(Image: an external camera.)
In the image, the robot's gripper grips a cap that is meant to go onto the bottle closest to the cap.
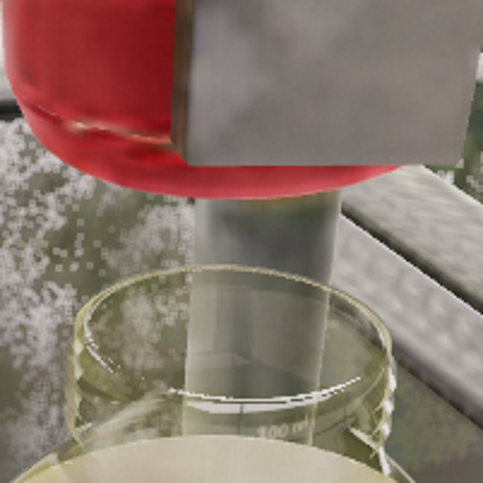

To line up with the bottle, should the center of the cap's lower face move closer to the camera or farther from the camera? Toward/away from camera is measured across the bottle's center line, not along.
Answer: Closer
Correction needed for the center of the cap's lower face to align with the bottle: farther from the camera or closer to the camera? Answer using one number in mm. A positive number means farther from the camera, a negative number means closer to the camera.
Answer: -2
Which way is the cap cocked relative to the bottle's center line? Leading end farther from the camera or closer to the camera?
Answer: Farther
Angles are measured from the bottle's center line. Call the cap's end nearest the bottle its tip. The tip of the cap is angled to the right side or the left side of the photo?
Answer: It is angled to the right side.
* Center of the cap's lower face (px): (251, 118)
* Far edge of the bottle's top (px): (243, 265)
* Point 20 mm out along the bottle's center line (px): (252, 139)
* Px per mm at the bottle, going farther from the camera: 4.6
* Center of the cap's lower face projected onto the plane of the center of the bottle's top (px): (237, 321)
